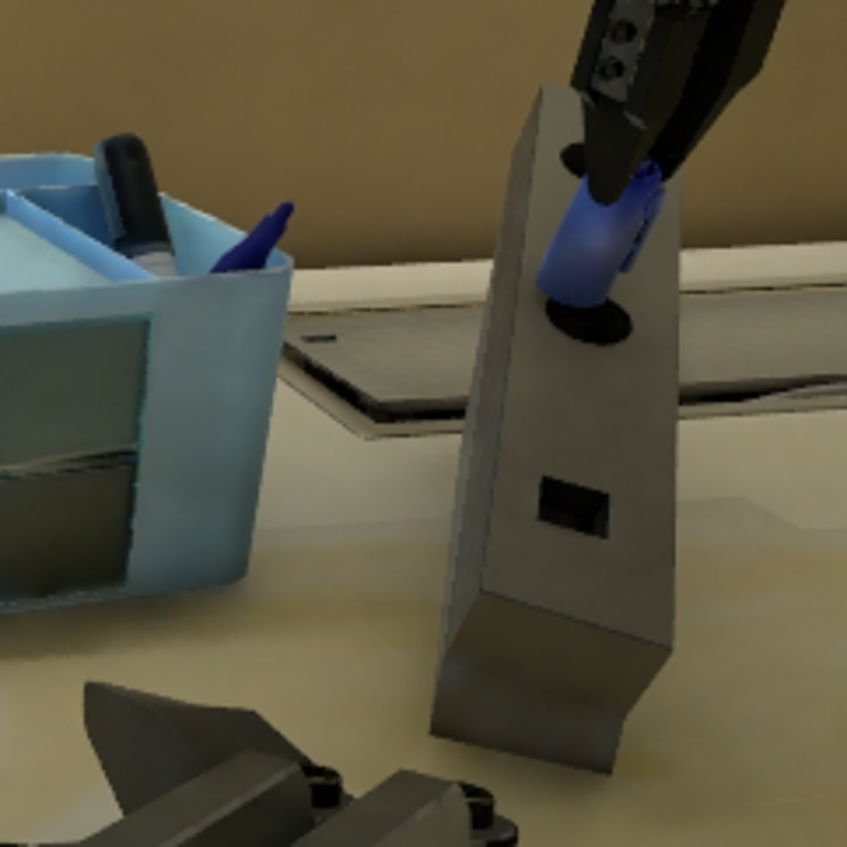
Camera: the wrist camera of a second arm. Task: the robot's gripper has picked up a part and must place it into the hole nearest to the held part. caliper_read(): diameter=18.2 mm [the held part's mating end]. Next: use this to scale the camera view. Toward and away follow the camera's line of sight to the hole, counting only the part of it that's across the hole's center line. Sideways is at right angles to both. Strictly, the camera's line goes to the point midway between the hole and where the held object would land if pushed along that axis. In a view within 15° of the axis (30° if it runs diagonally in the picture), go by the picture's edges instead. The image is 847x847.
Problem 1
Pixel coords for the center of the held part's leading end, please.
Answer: (570, 286)
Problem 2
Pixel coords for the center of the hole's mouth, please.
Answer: (588, 316)
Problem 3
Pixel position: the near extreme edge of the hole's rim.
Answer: (576, 340)
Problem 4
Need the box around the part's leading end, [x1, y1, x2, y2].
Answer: [534, 265, 607, 309]
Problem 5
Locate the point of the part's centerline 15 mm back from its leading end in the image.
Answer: (590, 246)
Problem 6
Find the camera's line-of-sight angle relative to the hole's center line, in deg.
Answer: 50.9
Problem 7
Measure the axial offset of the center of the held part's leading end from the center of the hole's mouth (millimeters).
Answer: 3
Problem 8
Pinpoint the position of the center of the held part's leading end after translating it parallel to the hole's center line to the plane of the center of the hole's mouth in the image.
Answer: (567, 293)
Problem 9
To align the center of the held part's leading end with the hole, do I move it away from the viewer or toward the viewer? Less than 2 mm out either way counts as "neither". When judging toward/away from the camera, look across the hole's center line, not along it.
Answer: toward
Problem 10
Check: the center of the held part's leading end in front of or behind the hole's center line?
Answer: behind
